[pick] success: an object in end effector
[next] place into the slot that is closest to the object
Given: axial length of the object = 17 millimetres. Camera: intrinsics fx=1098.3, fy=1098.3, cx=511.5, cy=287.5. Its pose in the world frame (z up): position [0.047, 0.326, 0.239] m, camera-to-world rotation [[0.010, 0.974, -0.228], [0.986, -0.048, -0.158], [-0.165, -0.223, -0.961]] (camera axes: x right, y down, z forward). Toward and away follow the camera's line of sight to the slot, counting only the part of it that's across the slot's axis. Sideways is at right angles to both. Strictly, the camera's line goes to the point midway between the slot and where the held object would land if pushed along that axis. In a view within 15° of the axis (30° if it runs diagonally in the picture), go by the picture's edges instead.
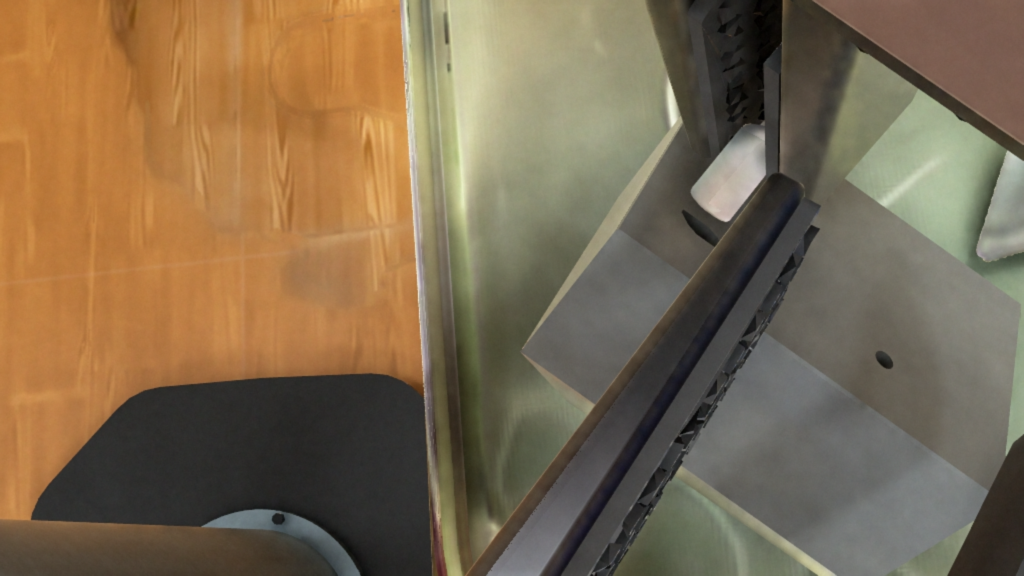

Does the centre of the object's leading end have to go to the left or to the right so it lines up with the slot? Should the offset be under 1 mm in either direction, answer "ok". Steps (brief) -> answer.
Leading end at (706, 209), slot at (702, 230)
Gap along the axis ≈ 3.7 mm
Pushed straight in, it lands at (692, 225)
Its miss has a component of 11.2 px to the left
Scale that way ≈ 6.85 px/mm
Offset = 11.2 / 6.85 = 1.6 mm
Answer: Right

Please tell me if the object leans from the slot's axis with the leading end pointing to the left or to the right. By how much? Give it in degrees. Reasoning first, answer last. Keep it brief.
Leading end at (706, 209)
10 mm back along its center line: (744, 162)
If it were straight, that would be at (745, 163)
The difference has a component of 1.3 px to the left
At about 7.29 px/mm, that's 1.3 / 7.29 = 0.2 mm
Its tail end leans asin(0.2 / 10) = 1° that way, so its leading end points to the right
Answer: Right, 1 degree

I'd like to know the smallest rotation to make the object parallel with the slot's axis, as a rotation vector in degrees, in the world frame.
[0, 1, -1]

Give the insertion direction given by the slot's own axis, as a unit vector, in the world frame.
[0.41, -0.55, -0.73]

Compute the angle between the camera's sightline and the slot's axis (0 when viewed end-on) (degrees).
55 degrees

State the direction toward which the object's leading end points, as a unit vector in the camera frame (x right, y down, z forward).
[-0.41, 0.60, 0.69]

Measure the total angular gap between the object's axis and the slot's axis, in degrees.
1 degree
